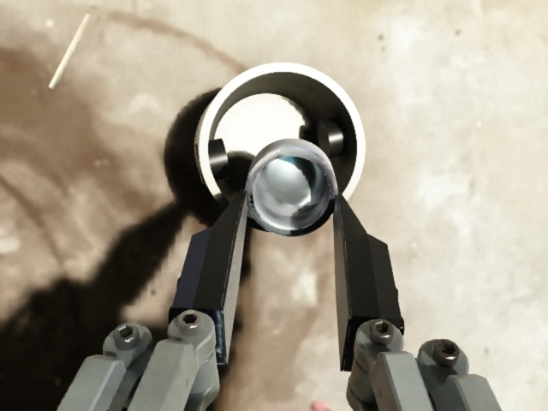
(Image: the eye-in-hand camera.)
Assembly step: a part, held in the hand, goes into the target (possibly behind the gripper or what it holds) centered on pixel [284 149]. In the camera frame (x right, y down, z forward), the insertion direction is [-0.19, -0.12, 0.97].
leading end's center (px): (290, 179)
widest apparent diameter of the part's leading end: 86 px
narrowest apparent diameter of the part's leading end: 81 px
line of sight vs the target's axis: 12°
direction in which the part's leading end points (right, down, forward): [0.05, -0.35, 0.93]
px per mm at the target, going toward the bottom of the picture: 2.8
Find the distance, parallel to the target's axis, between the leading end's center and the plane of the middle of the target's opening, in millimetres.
Can't tell exactly from nearly end-on: roughly 0 to 18 mm. A look from the side would settle it.
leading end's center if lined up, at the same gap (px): (290, 150)
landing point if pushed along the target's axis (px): (285, 177)
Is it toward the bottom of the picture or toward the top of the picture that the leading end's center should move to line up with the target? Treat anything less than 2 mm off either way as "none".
up
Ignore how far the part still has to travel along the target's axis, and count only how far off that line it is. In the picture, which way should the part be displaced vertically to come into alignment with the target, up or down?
Up
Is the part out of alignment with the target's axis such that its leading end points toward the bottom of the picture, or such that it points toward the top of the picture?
up
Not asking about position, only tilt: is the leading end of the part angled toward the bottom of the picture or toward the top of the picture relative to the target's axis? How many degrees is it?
13° up
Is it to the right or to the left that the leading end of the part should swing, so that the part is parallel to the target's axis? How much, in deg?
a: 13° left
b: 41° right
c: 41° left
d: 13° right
a
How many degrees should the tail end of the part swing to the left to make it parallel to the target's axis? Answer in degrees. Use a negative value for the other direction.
-13
